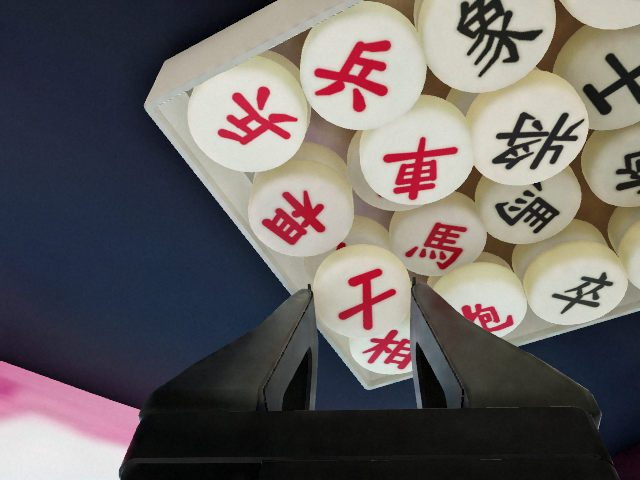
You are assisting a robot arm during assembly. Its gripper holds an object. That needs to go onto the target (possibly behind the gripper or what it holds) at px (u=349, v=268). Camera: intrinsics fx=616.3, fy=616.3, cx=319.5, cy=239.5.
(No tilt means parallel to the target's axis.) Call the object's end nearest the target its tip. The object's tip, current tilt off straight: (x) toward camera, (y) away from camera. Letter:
y
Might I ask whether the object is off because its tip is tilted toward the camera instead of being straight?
No
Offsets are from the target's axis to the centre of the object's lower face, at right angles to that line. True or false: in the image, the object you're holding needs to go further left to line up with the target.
True
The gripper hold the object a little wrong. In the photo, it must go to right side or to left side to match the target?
Left side
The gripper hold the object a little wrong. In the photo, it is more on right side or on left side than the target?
Right side
